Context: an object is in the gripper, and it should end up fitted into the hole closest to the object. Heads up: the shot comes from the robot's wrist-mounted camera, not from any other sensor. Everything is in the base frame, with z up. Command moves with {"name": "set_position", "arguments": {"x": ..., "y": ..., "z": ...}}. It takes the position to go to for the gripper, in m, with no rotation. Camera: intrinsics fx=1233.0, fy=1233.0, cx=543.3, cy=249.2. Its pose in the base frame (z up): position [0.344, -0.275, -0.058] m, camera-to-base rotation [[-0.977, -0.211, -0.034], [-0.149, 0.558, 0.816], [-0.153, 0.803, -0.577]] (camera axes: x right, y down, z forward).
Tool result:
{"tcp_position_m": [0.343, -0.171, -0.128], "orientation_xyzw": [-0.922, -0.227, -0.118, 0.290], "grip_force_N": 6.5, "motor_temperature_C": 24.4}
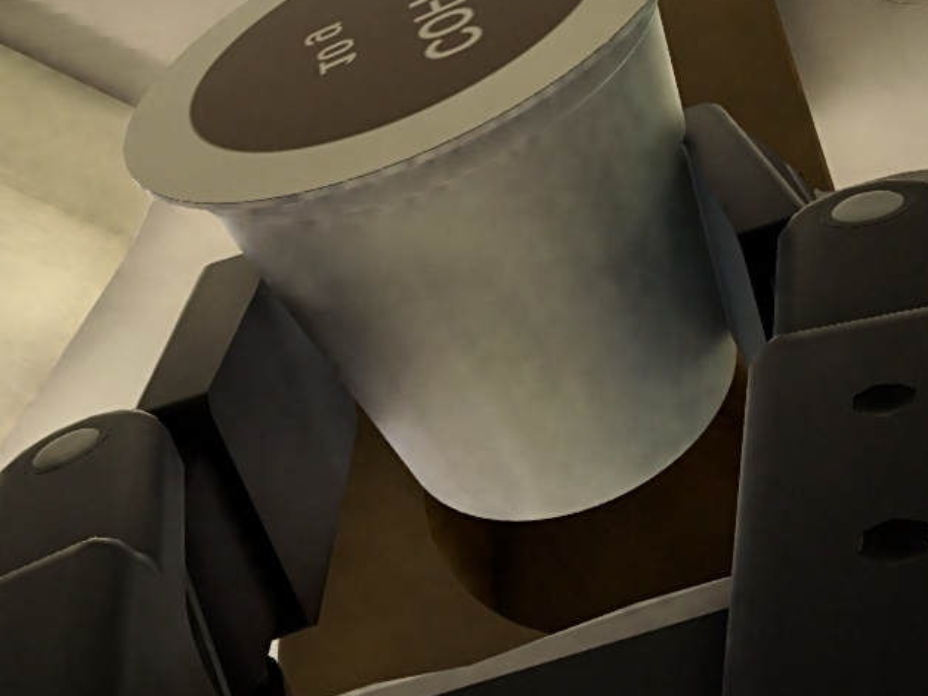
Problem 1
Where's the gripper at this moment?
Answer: [0.343, -0.171, -0.128]
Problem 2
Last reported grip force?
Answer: 6.5 N
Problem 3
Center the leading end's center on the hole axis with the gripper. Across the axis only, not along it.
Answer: {"name": "set_position", "arguments": {"x": 0.343, "y": -0.171, "z": -0.128}}
